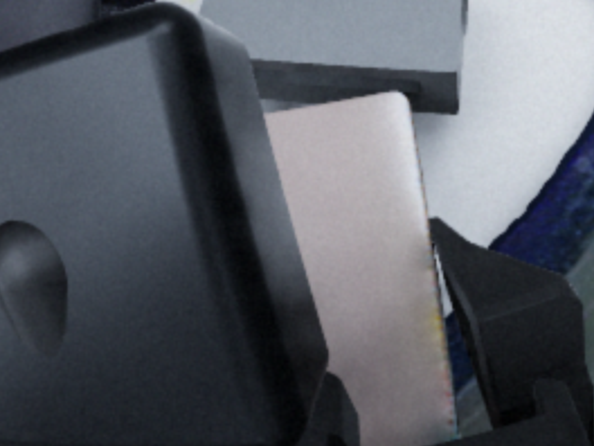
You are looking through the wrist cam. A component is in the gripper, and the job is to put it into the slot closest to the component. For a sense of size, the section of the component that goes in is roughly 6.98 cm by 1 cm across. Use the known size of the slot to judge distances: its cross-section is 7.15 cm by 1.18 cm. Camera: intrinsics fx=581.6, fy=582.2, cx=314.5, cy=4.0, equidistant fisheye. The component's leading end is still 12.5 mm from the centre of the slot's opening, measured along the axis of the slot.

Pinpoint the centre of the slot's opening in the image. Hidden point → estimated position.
(323, 79)

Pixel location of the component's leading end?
(311, 109)

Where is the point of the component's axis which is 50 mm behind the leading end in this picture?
(324, 248)

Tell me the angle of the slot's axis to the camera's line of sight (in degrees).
69°

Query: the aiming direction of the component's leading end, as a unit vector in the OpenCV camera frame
[-0.09, -0.83, 0.55]

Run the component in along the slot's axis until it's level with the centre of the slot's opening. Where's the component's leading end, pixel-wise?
(317, 77)

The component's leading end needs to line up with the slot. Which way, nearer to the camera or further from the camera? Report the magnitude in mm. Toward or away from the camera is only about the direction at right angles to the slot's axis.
Hard to tell from this view: somewhere between 3.0 mm nearer and 7.0 mm further. A closer look or another angle would help.

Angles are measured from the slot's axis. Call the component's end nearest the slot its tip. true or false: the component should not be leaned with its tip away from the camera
true

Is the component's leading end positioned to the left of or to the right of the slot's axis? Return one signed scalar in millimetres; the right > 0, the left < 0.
-2.4

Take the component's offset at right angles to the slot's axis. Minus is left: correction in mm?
2.4 mm

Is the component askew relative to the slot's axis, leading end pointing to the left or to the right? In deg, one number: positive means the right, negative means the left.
-15

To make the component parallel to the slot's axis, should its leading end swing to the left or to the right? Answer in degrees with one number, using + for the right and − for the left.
15

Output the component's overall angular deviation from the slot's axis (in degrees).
16°
